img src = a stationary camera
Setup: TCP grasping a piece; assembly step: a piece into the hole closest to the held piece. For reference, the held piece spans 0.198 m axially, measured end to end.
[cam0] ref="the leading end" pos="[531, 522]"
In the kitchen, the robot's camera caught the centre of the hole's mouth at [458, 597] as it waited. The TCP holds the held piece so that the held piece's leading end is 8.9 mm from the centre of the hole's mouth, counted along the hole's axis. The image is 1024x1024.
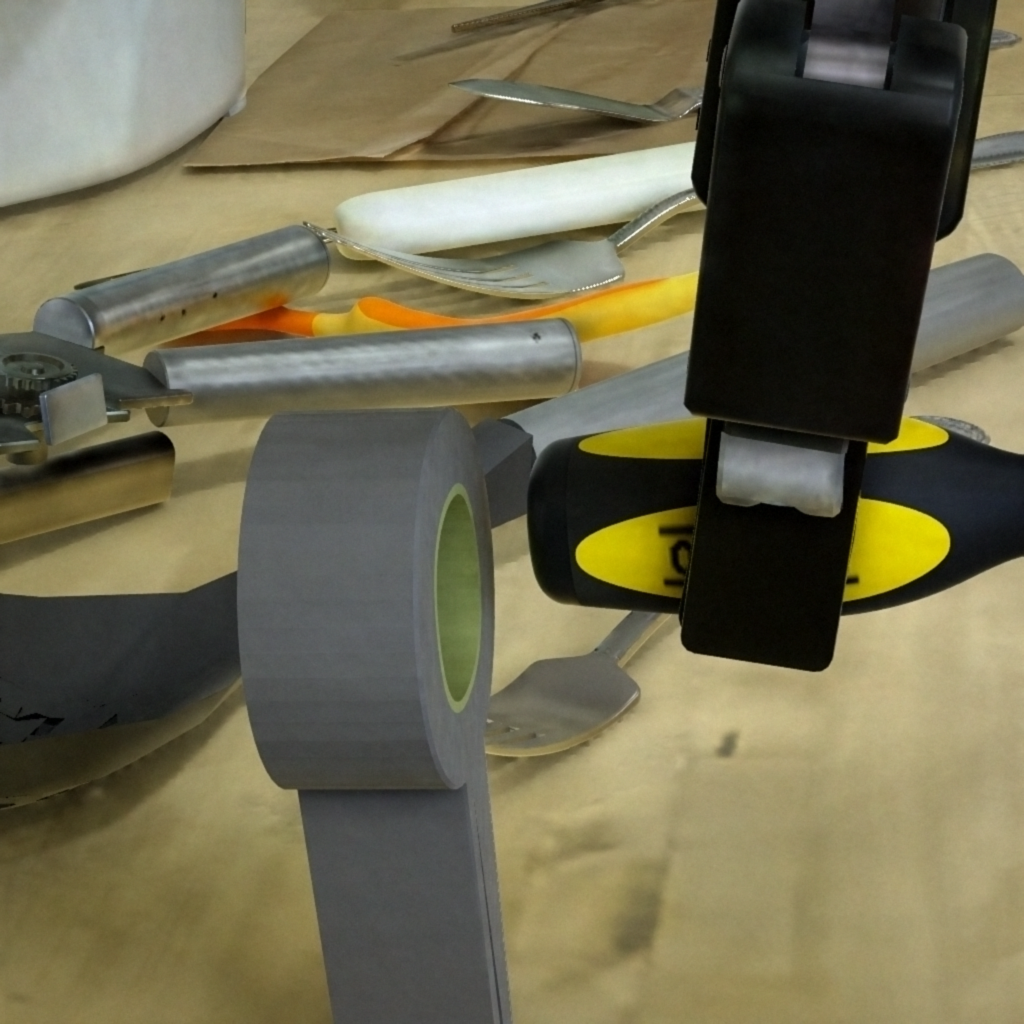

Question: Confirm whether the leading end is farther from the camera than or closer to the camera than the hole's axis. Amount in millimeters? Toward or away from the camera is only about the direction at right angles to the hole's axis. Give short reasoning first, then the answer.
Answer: Leading end at [531, 522], hole at [458, 597]
Gap along the axis ≈ 8.9 mm
Pushed straight in, it lands at [469, 523]
Its miss has a component of 12.2 px farther from the camera
Scale that way ≈ 1.43 px/mm
Offset = 12.2 / 1.43 = 8.5 mm
So: 8.5 mm farther
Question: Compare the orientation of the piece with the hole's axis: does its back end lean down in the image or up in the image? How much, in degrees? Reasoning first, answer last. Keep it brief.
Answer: Leading end at [531, 522]
50 mm back along its center line: [883, 510]
If it were straight, that would be at [883, 516]
The difference has a component of 6.5 px up in the image
At about 7.17 px/mm, that's 6.5 / 7.17 = 0.9 mm
Its back end leans asin(0.9 / 50) = 1° that way, so its leading end points down in the image
So: 1° up
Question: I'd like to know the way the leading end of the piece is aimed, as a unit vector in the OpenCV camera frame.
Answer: [-0.98, 0.04, 0.19]
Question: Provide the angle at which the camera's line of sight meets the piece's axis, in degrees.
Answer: 79
